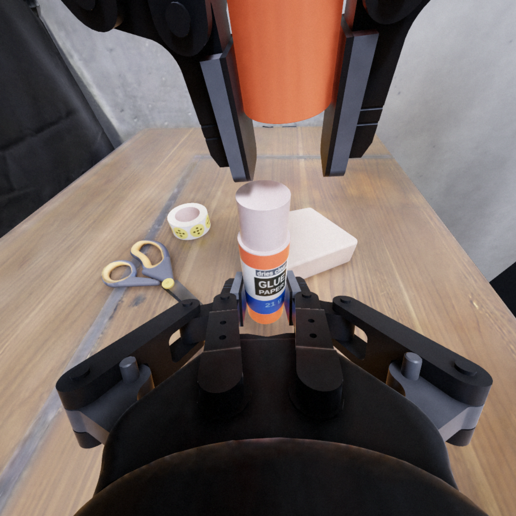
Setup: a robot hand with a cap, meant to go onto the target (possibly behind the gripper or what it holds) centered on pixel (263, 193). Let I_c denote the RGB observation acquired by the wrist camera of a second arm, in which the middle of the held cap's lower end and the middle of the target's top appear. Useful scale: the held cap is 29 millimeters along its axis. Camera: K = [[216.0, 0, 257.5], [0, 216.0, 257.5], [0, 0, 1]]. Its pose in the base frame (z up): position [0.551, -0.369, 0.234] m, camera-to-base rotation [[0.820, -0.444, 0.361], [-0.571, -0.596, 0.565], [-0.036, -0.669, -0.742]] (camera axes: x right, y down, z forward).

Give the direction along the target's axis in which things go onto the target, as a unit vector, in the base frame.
[0.00, 0.00, -1.00]

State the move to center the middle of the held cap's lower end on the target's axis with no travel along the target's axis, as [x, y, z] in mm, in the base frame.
[-5.9, 5.3, 0.0]

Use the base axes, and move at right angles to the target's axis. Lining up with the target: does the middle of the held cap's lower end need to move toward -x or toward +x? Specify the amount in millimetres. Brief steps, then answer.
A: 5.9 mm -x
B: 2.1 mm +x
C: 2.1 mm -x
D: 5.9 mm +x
Move to the right ≈ -7.9 mm, along [0.79, -0.61, 0.00]
Move away from the viewer ≈ 0.5 mm, along [0.61, 0.79, 0.00]
x: -7.9 × 0.79 + 0.5 × 0.61 = -5.9 mm
=> A

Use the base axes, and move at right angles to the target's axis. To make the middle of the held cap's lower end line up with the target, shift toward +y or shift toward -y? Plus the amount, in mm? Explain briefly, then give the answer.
Move to the right ≈ -7.9 mm, along [0.79, -0.61, 0.00]
Move away from the viewer ≈ 0.5 mm, along [0.61, 0.79, 0.00]
y: -7.9 × -0.61 + 0.5 × 0.79 = 5.2 mm
=> +y, 5.2 mm

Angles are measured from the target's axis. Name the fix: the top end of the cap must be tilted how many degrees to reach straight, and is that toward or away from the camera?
8 degrees away from the camera

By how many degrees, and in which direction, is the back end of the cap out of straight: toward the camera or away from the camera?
8°, toward the camera

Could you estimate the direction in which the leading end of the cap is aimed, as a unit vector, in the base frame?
[0.15, 0.06, -0.99]

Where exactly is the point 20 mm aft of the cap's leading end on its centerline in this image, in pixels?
(284, 6)

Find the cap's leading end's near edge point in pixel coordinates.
(288, 123)

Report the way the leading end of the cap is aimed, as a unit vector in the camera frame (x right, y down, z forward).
[0.13, 0.56, 0.82]

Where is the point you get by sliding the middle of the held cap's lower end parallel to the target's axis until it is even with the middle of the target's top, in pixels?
(281, 194)

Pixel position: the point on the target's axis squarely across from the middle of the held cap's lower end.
(261, 103)
